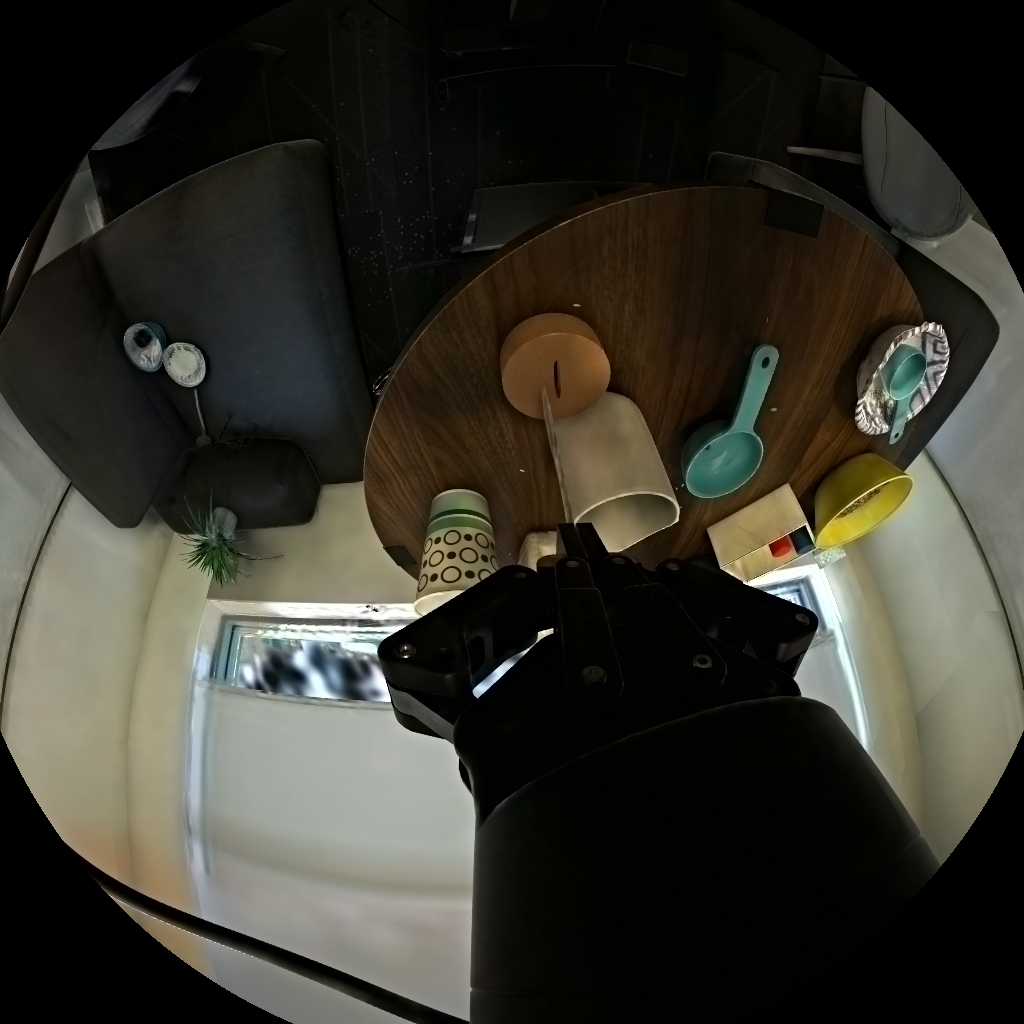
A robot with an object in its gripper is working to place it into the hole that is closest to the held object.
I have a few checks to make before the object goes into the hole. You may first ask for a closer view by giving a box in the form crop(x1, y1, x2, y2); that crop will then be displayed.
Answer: crop(380, 340, 660, 620)
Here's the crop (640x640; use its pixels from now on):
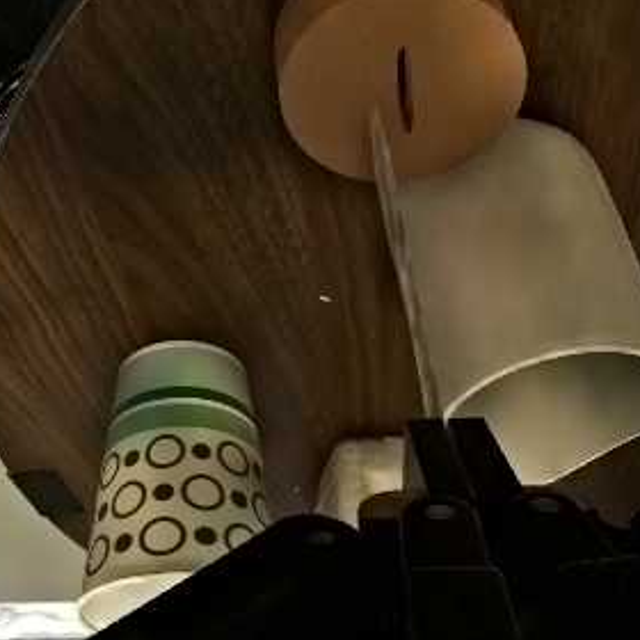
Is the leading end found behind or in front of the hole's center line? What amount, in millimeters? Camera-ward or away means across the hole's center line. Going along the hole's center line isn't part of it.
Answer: 12.8 mm behind
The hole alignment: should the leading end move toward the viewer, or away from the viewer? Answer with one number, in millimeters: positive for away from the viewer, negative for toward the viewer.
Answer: -12.8
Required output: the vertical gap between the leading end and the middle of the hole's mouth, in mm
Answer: 8.2
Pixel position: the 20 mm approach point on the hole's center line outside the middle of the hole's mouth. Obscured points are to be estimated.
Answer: [417, 136]
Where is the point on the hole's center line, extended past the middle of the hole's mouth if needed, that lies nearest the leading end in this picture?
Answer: [410, 109]
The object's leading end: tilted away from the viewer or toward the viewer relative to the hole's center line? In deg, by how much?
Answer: 9.8° away
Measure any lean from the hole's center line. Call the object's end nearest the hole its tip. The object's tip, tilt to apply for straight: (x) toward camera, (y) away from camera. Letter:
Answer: x
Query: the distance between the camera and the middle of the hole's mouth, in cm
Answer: 25.6 cm
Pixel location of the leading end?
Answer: [378, 151]
